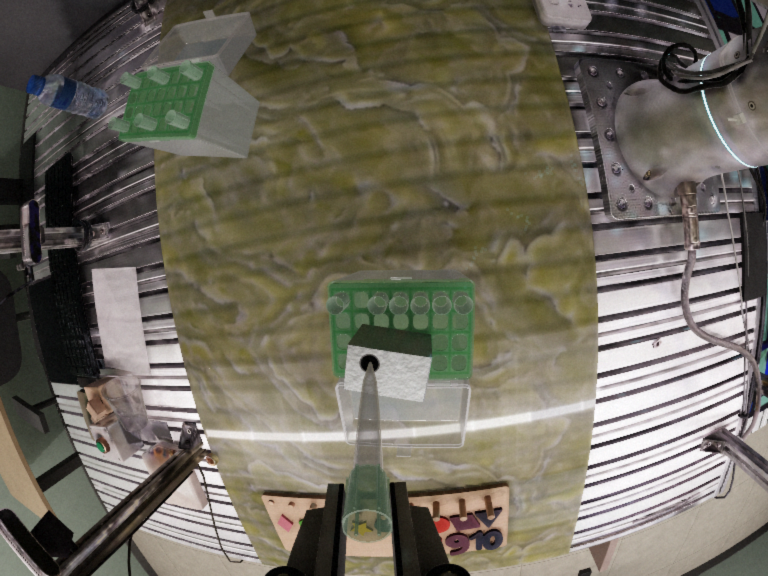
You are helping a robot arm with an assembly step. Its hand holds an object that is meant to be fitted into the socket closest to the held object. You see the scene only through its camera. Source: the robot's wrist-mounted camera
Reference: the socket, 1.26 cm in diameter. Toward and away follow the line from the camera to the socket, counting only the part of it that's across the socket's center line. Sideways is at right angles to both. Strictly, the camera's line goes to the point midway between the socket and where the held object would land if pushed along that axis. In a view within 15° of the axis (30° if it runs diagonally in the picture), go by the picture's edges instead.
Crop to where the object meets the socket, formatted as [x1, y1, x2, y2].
[320, 320, 420, 420]
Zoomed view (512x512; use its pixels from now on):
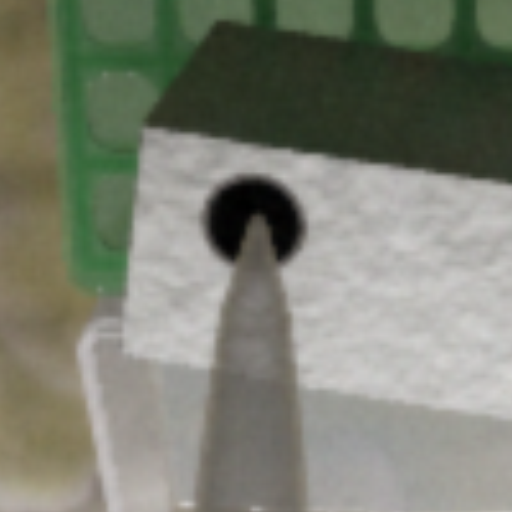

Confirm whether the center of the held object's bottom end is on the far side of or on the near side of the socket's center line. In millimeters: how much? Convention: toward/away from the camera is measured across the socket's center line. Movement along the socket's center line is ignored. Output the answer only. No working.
1.7 mm to the near side

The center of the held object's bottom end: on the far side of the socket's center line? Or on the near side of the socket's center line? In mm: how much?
1.7 mm to the near side

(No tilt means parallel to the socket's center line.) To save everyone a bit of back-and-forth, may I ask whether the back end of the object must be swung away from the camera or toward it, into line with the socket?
Away

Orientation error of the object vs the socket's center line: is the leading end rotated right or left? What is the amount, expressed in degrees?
7° left

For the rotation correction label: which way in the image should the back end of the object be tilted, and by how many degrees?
Left, 7°

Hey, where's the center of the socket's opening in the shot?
(253,223)

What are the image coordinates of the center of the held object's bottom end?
(257,219)

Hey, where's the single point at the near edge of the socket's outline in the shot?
(271,184)

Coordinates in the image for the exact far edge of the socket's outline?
(236,263)

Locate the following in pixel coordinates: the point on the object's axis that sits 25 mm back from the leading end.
(256,286)

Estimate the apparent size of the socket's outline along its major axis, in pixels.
94

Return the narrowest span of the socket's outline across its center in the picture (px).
86

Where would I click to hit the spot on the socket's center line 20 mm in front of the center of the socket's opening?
(228,279)

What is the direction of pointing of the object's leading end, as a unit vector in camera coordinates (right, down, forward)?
[-0.03, -0.11, 0.99]

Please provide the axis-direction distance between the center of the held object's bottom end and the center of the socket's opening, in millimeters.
2.3

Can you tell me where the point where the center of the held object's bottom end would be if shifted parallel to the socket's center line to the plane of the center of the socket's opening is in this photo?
(260,213)

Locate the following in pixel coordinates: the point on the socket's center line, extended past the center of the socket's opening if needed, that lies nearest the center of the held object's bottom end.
(251,230)

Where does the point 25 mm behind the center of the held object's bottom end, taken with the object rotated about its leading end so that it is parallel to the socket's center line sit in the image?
(225,291)
